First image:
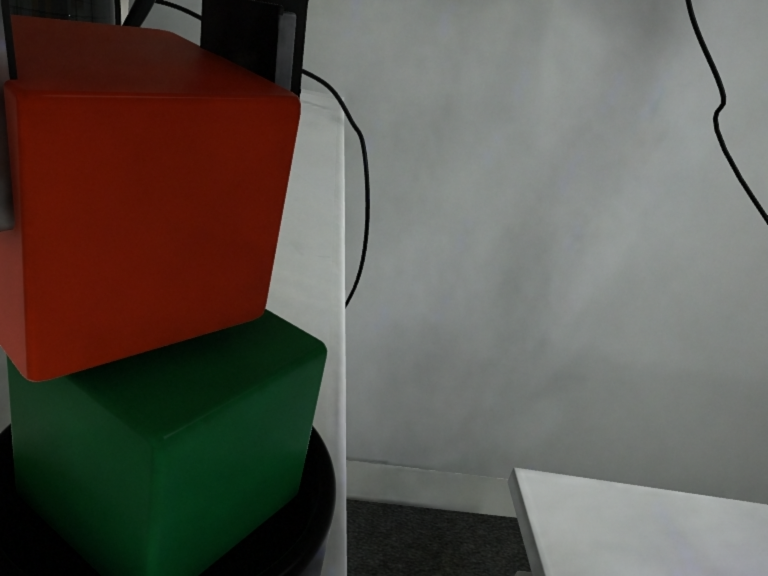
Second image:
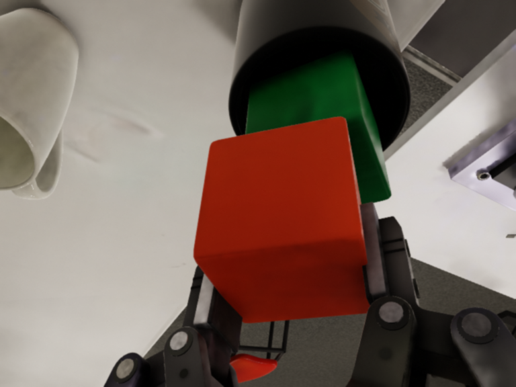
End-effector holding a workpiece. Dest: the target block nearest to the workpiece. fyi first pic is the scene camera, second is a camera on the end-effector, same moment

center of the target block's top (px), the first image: (177, 332)
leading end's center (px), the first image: (106, 289)
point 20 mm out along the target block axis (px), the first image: (183, 252)
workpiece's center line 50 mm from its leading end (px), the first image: (113, 52)
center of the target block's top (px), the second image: (320, 178)
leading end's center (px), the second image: (290, 172)
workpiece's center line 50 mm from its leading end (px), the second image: (291, 287)
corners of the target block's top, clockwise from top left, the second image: (241, 155), (362, 117), (393, 199), (288, 225)
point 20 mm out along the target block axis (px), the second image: (322, 215)
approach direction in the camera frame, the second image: [0.05, -0.74, 0.67]
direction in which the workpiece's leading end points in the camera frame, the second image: [0.04, -0.77, 0.64]
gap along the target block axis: 6.8 mm
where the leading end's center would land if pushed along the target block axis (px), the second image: (290, 160)
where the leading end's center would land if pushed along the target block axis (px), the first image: (105, 315)
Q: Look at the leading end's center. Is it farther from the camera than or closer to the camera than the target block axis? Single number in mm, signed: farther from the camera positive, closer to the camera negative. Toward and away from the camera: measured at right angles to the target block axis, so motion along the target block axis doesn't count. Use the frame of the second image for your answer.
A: -11.1
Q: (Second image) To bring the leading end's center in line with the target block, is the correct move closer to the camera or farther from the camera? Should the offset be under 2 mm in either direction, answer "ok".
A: farther
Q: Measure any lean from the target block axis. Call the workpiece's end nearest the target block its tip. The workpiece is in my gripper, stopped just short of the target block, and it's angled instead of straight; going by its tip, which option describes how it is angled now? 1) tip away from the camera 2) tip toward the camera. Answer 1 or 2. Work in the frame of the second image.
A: 2
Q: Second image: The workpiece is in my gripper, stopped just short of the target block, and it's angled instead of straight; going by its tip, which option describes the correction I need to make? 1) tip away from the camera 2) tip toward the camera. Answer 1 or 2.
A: 1
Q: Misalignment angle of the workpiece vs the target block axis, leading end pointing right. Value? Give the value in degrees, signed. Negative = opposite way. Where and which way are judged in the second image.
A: -0.6
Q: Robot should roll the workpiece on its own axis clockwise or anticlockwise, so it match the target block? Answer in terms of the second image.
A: anticlockwise
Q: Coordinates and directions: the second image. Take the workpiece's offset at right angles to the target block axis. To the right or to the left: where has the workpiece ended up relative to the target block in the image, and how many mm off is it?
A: To the left, 12.1 mm
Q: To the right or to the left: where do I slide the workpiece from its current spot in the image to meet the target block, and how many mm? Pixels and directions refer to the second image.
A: To the right, 12.1 mm
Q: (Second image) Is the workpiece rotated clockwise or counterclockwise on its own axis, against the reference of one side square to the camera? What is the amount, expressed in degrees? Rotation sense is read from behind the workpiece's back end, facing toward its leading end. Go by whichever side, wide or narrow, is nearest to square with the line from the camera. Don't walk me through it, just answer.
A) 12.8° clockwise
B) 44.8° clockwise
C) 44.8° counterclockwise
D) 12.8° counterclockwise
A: D
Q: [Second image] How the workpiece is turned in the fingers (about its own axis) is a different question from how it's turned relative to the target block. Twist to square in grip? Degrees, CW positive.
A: -6.5°
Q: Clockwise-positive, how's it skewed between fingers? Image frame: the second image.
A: +6.5°
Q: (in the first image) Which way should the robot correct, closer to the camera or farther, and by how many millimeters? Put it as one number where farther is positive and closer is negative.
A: -6.6 mm
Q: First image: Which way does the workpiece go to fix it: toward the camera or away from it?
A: Toward the camera, 6.6 mm.
